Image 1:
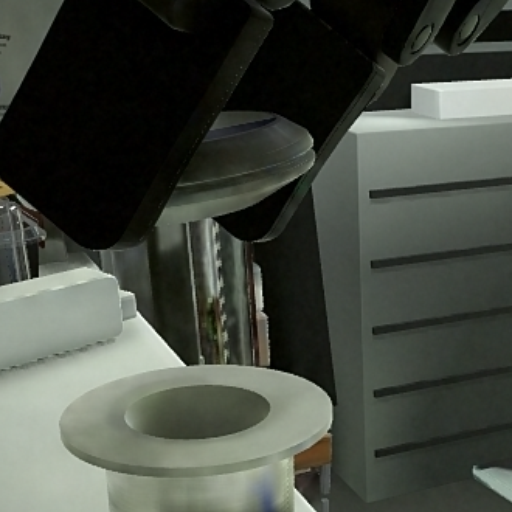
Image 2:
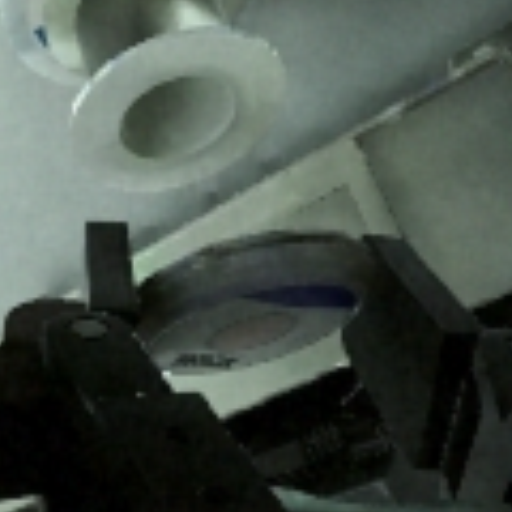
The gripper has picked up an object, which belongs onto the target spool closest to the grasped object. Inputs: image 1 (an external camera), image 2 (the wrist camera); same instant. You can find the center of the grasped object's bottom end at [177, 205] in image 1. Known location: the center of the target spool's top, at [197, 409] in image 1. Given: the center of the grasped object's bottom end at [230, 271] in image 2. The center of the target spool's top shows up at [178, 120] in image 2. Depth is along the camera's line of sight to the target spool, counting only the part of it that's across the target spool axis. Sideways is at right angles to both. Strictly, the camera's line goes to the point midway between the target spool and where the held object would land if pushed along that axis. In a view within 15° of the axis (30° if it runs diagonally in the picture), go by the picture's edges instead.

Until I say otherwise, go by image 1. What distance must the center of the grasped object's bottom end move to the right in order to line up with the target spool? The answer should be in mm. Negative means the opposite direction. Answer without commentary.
0
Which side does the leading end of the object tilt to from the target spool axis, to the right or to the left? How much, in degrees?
right, 6°
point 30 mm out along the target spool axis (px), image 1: [180, 230]
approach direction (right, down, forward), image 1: [-0.01, 0.91, 0.40]
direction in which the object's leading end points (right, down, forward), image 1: [0.09, 0.91, 0.41]
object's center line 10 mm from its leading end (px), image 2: [249, 325]
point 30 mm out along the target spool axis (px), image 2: [223, 252]
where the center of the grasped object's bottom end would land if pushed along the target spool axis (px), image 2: [179, 120]
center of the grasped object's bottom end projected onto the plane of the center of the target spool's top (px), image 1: [196, 410]
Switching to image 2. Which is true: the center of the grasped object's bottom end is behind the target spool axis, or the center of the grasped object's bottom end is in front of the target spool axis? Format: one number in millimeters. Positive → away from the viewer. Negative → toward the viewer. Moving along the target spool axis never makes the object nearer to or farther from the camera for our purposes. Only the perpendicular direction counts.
0
